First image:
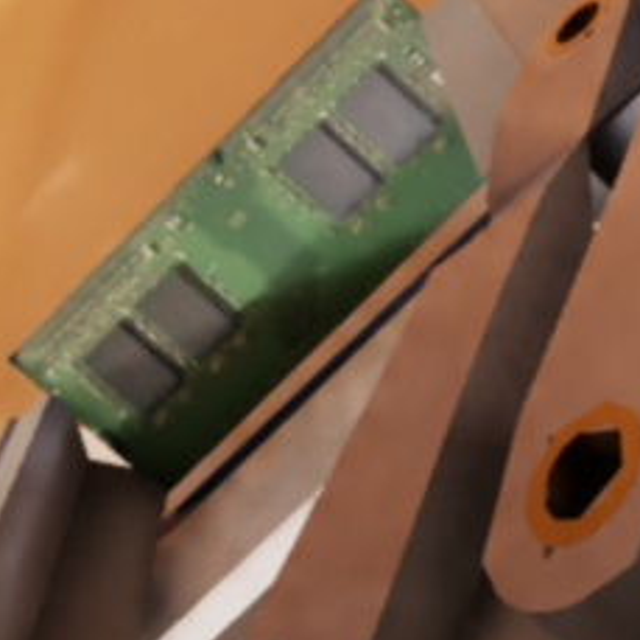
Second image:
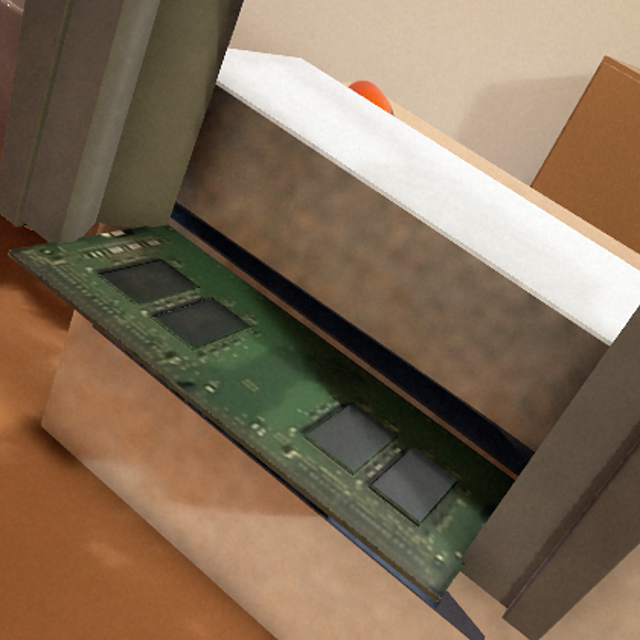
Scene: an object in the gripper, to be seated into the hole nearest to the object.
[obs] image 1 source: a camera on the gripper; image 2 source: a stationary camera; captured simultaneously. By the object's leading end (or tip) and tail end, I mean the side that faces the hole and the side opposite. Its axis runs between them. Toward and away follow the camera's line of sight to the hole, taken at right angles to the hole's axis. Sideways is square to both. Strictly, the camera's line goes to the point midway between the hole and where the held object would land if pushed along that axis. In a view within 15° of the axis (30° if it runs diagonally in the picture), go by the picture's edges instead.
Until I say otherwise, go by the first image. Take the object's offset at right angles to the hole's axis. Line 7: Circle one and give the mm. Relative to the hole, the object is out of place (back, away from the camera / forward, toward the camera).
Back, away from the camera, 2.4 mm

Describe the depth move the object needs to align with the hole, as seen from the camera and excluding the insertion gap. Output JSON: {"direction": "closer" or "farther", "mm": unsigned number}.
{"direction": "closer", "mm": 2.4}

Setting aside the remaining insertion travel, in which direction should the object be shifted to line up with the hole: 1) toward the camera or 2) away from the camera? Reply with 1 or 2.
1
